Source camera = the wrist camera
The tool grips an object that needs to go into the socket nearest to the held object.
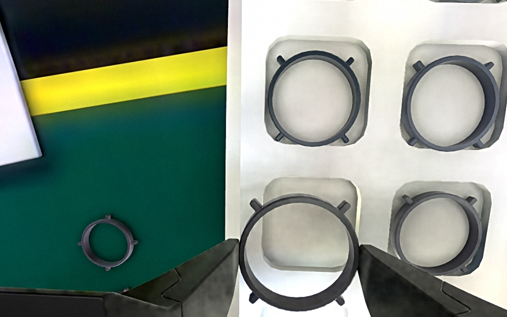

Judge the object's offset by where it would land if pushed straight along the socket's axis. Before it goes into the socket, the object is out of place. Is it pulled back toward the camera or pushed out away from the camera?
Pulled back
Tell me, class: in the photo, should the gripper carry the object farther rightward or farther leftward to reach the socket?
It should carry it farther rightward.
